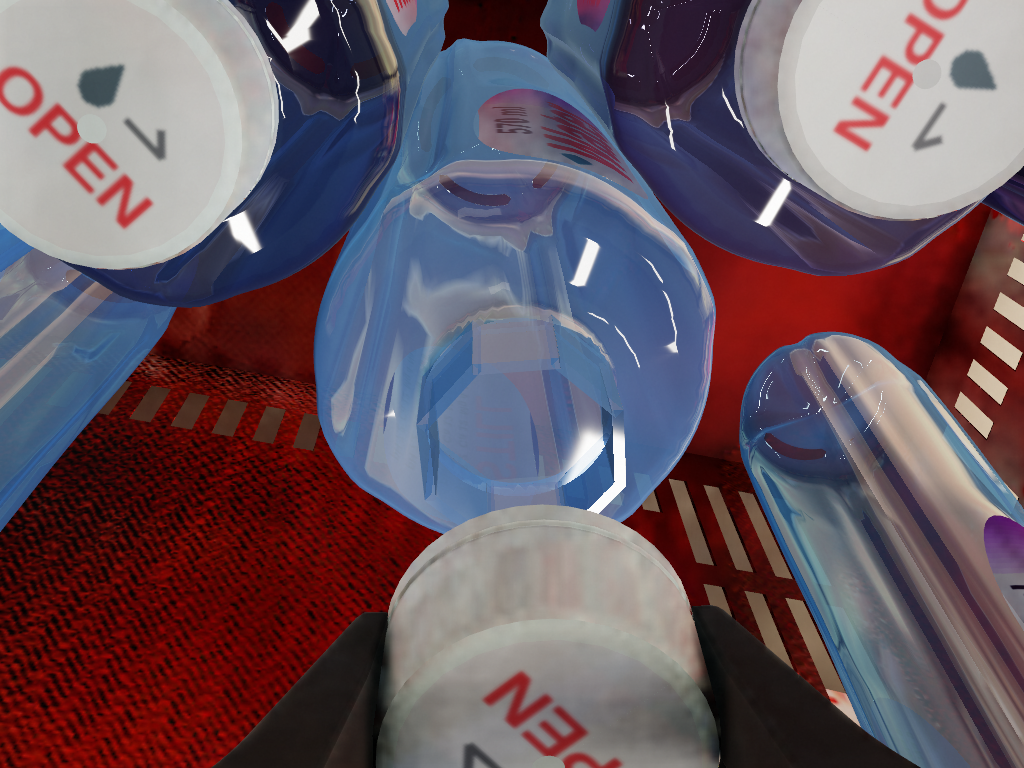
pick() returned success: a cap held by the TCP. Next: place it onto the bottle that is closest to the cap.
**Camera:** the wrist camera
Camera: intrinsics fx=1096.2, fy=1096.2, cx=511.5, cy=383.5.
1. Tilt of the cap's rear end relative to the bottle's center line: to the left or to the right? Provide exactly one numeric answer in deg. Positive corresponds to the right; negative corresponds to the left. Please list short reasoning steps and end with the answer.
Leading end at [539, 637]
10 mm back along its center line: [543, 699]
If it were straight, that would be at [544, 699]
The difference has a component of 1.2 px to the left
At about 10.36 px/mm, that's 1.2 / 10.36 = 0.1 mm
Its rear end leans asin(0.1 / 10) = 1° that way, so its leading end points to the right
=> -1

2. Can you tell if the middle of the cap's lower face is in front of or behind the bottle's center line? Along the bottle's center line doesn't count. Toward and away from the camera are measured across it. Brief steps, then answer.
Leading end at [539, 637], bottle at [522, 455]
Gap along the axis ≈ 23.7 mm
Pushed straight on, it lands at [528, 524]
Its miss has a component of 69.0 px away from the viewer
Scale that way ≈ 7.19 px/mm
Offset = 69.0 / 7.19 = 9.6 mm
=> behind

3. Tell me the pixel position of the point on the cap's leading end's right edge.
[692, 625]

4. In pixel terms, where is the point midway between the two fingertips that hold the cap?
[540, 655]

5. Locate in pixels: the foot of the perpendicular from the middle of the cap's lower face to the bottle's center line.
[531, 559]
